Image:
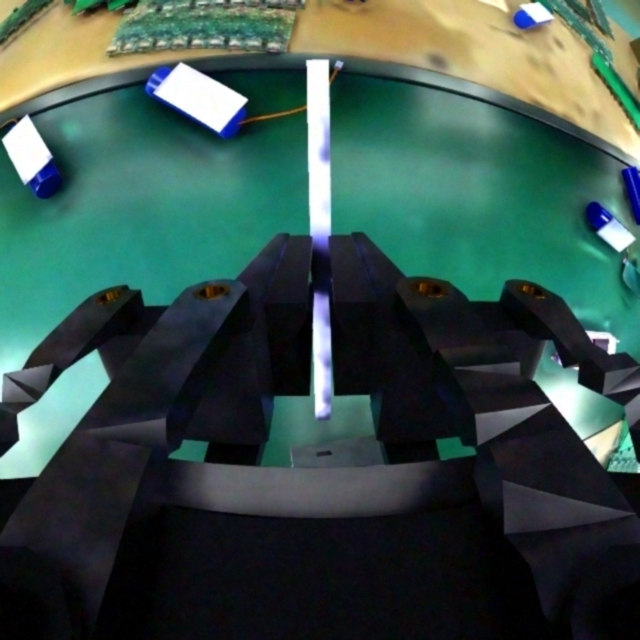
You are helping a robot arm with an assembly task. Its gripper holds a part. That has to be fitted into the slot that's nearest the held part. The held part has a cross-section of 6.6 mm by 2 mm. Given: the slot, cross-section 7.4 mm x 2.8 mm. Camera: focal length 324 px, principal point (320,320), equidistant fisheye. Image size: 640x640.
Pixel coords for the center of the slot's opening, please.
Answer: (324,453)

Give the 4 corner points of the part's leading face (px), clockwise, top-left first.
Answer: (315,417), (330,417), (330,420), (315,420)

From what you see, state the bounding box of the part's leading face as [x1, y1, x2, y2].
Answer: [315, 417, 330, 420]

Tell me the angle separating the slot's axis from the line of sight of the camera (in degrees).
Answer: 39

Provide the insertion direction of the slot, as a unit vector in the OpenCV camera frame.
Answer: [0.01, 0.88, 0.47]

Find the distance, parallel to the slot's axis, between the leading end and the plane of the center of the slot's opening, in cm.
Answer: 2.3 cm

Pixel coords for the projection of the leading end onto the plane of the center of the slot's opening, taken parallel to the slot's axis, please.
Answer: (323,450)

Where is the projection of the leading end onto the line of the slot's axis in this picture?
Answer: (324,421)

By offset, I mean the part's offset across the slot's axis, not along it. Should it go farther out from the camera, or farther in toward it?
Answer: Farther in toward the camera, 2 mm.

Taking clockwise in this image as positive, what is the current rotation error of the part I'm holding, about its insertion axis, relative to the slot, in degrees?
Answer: +10°

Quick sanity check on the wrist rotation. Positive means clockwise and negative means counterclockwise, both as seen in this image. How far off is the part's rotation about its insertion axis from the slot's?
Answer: 10°

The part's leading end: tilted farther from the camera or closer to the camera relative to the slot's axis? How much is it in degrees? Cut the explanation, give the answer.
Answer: 0°

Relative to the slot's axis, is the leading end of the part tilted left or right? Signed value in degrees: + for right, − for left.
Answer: 1

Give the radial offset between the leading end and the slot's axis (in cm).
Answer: 0.2
